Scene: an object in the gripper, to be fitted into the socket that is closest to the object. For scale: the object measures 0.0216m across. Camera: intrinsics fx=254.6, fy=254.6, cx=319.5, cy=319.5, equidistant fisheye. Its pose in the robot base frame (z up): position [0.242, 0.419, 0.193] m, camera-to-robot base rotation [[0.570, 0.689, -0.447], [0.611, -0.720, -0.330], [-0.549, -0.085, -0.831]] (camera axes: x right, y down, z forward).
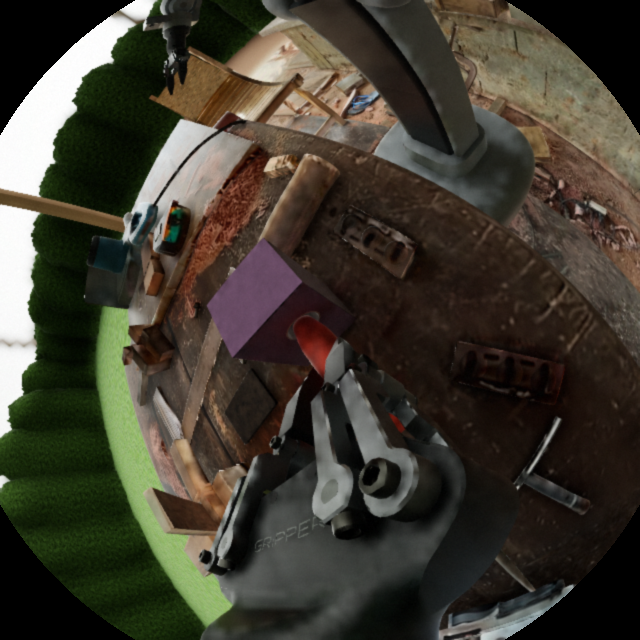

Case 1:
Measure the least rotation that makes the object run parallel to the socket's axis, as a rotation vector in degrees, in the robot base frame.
[0, 2, -2]
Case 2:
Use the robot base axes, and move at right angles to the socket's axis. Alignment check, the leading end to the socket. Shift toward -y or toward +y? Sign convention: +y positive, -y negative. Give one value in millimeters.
-2.4
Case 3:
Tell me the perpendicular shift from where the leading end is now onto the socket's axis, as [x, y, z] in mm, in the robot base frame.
[0.0, -2.4, -4.6]
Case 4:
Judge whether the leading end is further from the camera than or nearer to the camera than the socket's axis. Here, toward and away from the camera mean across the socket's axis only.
Nearer
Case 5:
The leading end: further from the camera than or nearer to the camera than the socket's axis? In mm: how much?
5.2 mm nearer
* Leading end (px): (301, 323)
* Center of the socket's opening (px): (303, 325)
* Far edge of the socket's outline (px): (308, 332)
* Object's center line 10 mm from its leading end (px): (310, 334)
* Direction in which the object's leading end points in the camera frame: [-0.57, -0.65, 0.50]
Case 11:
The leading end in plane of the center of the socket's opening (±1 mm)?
Yes
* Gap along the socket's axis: 0.5 mm
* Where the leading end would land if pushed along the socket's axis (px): (301, 322)
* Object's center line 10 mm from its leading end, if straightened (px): (310, 334)
